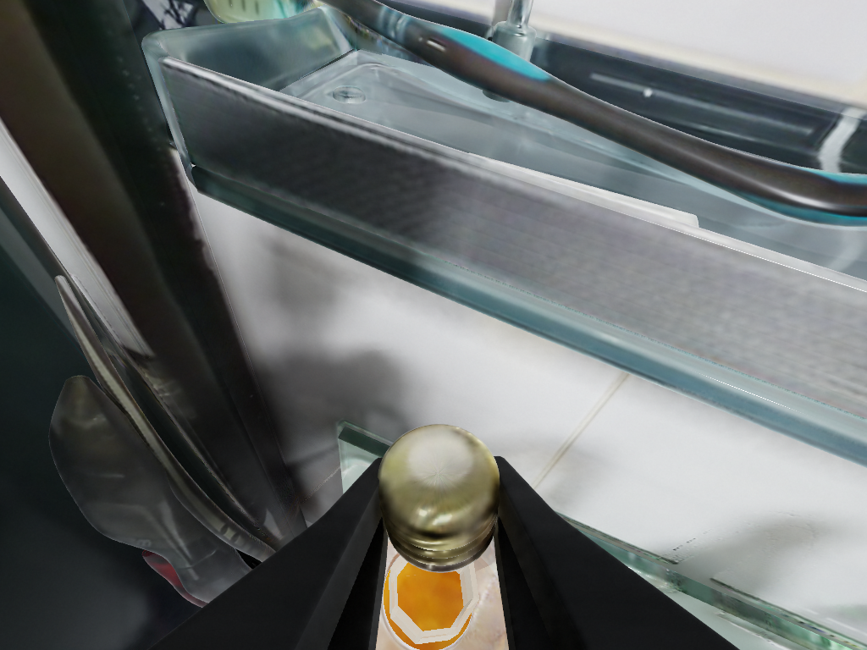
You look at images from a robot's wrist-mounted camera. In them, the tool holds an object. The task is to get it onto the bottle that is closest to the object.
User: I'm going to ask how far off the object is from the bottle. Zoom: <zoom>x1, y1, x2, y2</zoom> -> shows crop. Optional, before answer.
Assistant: <zoom>280, 280, 650, 650</zoom>
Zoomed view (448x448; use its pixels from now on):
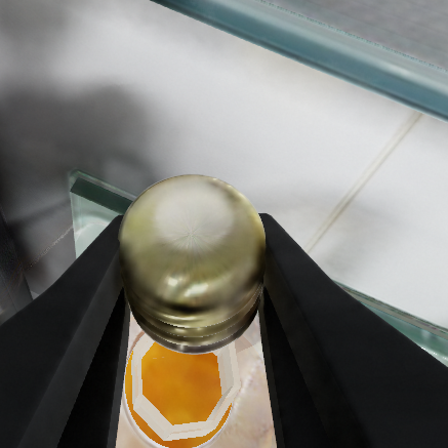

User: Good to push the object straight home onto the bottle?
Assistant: Not yet. Tilt the object's rear end 8 degrees right and 5 degrees down in the image, pivoting on its lower end. Shift the object 13.7 mm down in the image. Then slide it straight on.

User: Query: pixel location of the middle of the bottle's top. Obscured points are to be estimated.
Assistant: (187, 365)

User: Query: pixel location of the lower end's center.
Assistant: (194, 278)

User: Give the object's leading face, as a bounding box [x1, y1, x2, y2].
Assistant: [126, 216, 262, 353]

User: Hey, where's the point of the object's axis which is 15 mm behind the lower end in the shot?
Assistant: (193, 245)

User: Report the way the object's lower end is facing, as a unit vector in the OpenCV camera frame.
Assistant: [0.01, 0.73, 0.69]

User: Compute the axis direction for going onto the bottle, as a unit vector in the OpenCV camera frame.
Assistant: [-0.12, 0.66, 0.74]

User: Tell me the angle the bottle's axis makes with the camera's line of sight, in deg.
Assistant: 12 degrees

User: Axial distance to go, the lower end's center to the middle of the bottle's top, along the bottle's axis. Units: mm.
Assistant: Can't tell exactly from nearly end-on: about 10 to 24 mm. A side view would help.

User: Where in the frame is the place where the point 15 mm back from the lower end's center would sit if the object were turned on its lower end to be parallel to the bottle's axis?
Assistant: (204, 251)

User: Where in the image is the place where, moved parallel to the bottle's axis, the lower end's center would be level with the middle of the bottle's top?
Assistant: (187, 296)

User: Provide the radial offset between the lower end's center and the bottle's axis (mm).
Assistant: 13.7 mm

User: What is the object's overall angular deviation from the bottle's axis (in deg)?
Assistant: 9 degrees
